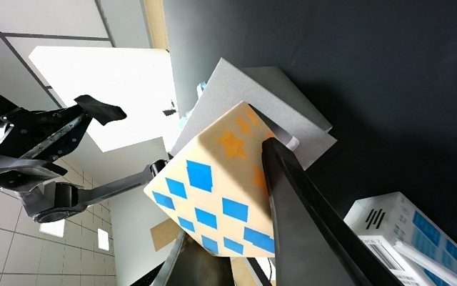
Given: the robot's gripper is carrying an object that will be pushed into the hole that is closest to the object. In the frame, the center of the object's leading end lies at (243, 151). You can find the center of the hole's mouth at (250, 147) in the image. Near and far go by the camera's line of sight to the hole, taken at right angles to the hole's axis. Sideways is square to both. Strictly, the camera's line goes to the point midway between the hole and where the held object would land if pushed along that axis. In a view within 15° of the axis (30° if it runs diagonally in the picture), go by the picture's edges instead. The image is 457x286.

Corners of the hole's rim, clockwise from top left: (244, 99), (301, 142), (256, 188), (209, 151)
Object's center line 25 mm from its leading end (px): (231, 172)
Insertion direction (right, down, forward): [0.26, -0.23, 0.94]
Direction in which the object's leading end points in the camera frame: [0.37, -0.46, 0.81]
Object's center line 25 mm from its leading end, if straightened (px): (236, 163)
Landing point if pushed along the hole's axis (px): (247, 144)
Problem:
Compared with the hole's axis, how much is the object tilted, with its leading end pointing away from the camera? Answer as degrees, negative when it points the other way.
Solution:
-16
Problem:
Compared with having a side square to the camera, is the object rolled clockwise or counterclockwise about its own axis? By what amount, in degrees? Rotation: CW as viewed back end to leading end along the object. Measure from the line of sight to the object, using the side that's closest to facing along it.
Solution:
23 degrees clockwise
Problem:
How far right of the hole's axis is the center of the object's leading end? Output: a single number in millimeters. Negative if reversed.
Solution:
-4.5
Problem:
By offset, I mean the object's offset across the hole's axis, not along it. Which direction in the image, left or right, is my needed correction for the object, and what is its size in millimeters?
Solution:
Right, 4.5 mm
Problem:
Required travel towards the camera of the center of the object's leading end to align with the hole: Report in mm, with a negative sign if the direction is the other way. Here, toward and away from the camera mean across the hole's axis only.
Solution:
-1.2
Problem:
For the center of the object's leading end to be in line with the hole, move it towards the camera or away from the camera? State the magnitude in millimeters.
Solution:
1.2 mm away
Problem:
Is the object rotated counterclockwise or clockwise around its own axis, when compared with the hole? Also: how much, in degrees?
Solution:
13 degrees clockwise
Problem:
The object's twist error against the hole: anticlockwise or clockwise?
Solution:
The twist error is clockwise.
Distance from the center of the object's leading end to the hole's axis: 4.7 mm
